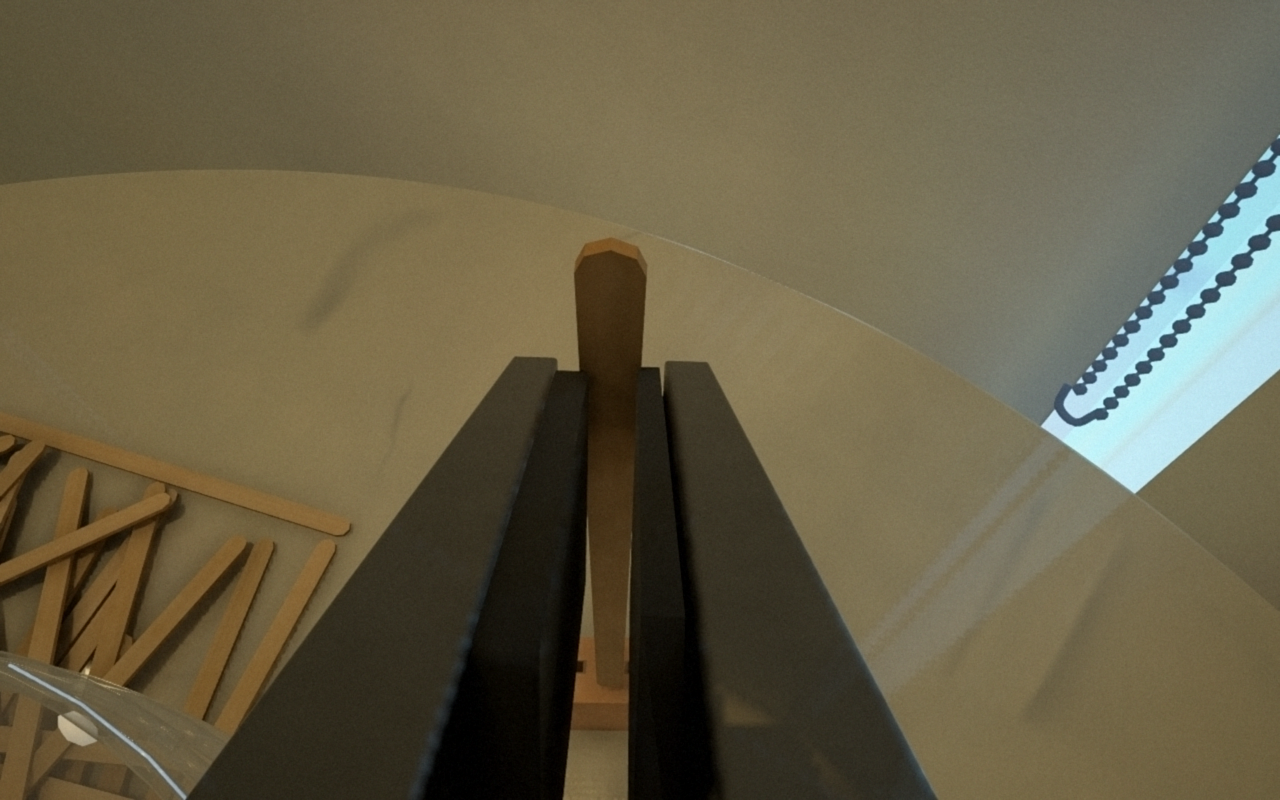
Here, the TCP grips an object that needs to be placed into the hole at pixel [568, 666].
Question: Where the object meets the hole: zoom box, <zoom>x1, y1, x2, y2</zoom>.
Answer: <zoom>500, 600, 700, 800</zoom>
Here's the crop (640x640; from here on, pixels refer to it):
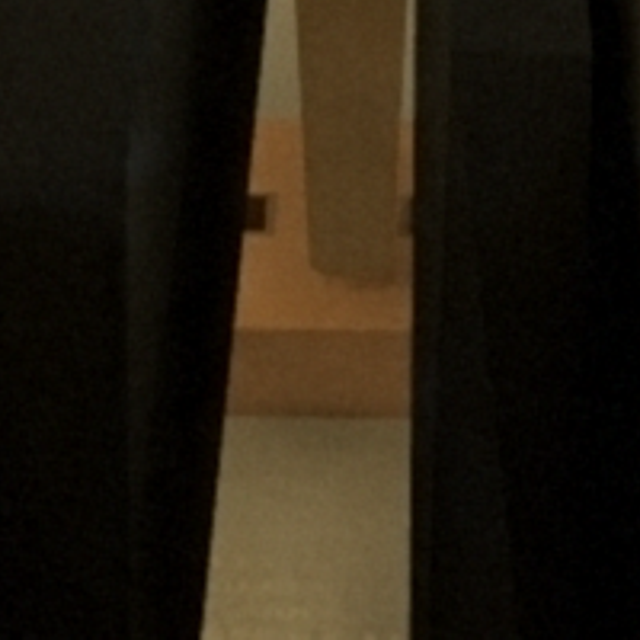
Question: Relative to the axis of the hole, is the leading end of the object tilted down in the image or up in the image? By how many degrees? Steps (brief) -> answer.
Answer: Leading end at (351, 269)
50 mm back along its center line: (351, 44)
If it were straight, that would be at (342, 25)
The difference has a component of 18.9 px down in the image
At about 18.62 px/mm, that's 18.9 / 18.62 = 1.0 mm
Its top leans asin(1.0 / 50) = 1° that way, so its leading end points up in the image
So: 1° up
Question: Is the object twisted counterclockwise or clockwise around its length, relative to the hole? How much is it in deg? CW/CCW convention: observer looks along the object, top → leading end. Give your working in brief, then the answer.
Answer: Across its leading end, its midline runs from (318, 267) to (383, 271)
Matched to the hole, that would run from (318, 268) to (383, 269)
So it's rolled about 2° clockwise
So: 2° clockwise
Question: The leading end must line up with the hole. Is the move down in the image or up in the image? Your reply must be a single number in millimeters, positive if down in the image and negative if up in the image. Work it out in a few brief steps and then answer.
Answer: Leading end at (351, 269), hole at (218, 213)
Gap along the axis ≈ 2.6 mm
Pushed straight in, it lands at (351, 278)
Its miss has a component of 64.6 px down in the image
Scale that way ≈ 14.56 px/mm
Offset = 64.6 / 14.56 = 4.4 mm
So: -4.4
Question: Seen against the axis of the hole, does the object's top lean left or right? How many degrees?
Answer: 1° right
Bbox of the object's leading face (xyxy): [317, 257, 384, 280]
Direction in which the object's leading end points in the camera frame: [-0.03, 0.54, 0.84]
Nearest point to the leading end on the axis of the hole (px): (216, 203)
